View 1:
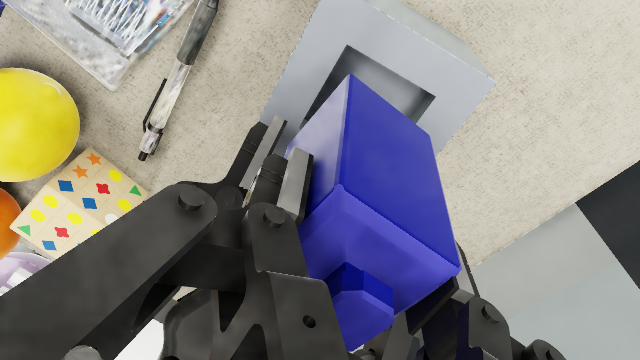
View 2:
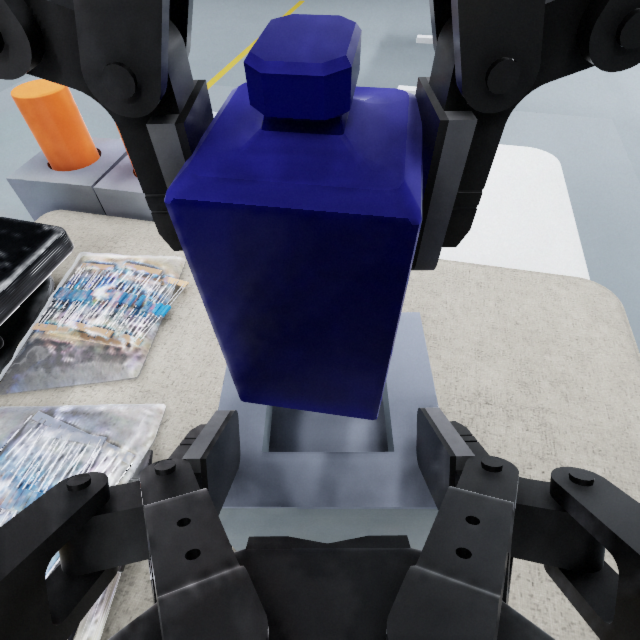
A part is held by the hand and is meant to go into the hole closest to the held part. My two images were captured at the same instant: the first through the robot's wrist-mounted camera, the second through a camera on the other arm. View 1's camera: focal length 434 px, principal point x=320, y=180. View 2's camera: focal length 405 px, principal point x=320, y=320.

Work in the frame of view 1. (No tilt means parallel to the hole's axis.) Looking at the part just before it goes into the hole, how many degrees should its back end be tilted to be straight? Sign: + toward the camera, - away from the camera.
+3°
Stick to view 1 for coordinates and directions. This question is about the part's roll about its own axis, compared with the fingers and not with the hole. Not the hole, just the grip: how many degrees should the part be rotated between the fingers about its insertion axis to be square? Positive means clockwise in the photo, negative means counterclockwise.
-10°
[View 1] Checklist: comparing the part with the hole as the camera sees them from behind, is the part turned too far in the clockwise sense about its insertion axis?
Yes
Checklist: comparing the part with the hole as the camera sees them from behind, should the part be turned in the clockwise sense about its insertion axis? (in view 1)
No
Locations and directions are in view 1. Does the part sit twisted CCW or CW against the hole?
It sits twisted 9° CW.
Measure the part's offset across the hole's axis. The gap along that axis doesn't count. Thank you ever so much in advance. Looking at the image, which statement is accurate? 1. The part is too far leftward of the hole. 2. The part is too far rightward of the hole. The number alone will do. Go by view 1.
1
